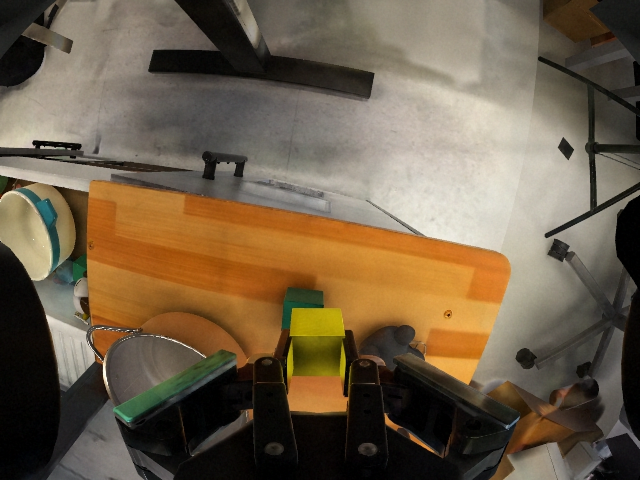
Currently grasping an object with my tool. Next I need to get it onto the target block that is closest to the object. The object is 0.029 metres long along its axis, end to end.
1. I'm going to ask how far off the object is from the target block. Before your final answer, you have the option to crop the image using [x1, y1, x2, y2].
[250, 230, 410, 390]
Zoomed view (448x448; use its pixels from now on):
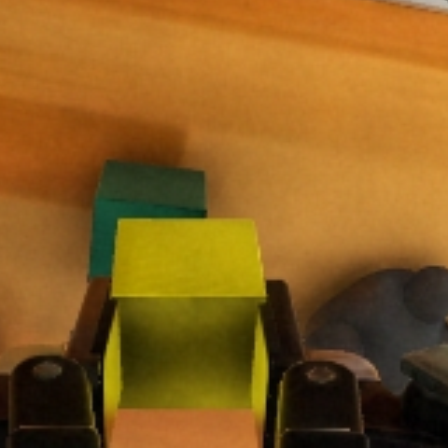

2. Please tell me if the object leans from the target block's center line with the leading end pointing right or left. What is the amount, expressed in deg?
left, 2°

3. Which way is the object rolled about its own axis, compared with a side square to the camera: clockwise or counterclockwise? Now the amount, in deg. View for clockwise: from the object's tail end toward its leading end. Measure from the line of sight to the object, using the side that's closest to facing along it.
clockwise, 2°

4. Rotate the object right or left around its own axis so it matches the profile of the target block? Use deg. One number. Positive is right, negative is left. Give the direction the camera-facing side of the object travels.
+5

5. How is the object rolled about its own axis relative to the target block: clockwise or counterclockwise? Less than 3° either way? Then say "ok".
counterclockwise

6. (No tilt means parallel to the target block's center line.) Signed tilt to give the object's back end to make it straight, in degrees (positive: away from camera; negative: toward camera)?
-6°

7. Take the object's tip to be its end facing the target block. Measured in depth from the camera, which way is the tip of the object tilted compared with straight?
Toward the camera

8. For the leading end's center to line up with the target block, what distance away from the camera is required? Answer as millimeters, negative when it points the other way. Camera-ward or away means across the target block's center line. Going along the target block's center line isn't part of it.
+14.2

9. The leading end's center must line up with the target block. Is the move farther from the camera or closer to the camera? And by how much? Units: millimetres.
farther, 14.2 mm

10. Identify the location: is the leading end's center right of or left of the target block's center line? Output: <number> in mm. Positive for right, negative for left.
+9.8

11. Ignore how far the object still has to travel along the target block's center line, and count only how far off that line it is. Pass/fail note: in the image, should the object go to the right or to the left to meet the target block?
To the left
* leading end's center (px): [185, 273]
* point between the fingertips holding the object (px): [186, 313]
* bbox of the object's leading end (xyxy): [118, 216, 254, 325]
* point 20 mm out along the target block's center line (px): [141, 290]
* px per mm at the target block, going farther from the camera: 3.4
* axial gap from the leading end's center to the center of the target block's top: 36.4 mm
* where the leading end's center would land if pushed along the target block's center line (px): [186, 208]
